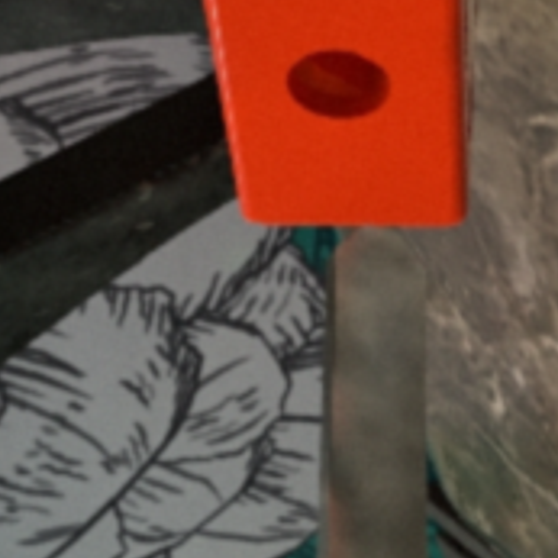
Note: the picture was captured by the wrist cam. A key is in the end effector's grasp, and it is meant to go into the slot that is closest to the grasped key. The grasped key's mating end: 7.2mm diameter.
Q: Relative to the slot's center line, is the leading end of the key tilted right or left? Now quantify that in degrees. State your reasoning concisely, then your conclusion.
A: Leading end at (376, 233)
20 mm back along its center line: (372, 475)
If it were straight, that would be at (358, 470)
The difference has a component of 14.4 px right
At about 14.73 px/mm, that's 14.4 / 14.73 = 1.0 mm
Its back end leans asin(1.0 / 20) = 3° that way, so its leading end points left
Answer: Left, 3 degrees

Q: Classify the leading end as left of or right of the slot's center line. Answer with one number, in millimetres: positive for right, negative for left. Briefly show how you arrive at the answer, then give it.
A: Leading end at (376, 233), slot at (338, 84)
Gap along the axis ≈ 14.5 mm
Pushed straight in, it lands at (387, 87)
Its miss has a component of 48.7 px right
Scale that way ≈ 12.49 px/mm
Offset = 48.7 / 12.49 = 3.9 mm
Answer: 3.9

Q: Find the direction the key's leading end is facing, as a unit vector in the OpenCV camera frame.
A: [0.00, -0.75, 0.66]
